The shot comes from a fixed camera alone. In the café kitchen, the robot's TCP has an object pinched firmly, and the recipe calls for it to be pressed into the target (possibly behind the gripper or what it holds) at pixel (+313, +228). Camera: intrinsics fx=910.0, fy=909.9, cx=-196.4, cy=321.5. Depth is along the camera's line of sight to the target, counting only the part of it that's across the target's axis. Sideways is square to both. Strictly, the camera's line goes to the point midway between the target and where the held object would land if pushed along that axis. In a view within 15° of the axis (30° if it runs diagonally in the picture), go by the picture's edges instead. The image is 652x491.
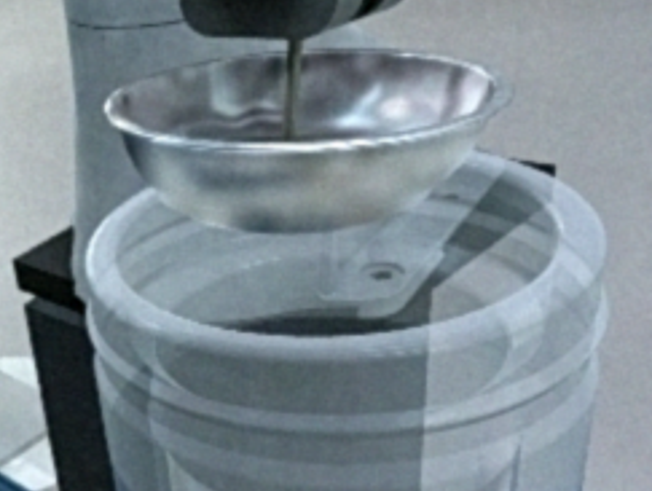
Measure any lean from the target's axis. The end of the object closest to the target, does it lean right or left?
It leans left.
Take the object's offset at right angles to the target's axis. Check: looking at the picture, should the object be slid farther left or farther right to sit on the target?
Farther right
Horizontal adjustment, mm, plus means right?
3.5 mm
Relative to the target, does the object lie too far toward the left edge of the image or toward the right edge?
It lies too far toward the left edge.
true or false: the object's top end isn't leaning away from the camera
false
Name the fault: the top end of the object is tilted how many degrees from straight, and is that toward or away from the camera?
5 degrees away from the camera
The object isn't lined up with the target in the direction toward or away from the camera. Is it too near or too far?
Too far
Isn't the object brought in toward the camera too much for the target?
No
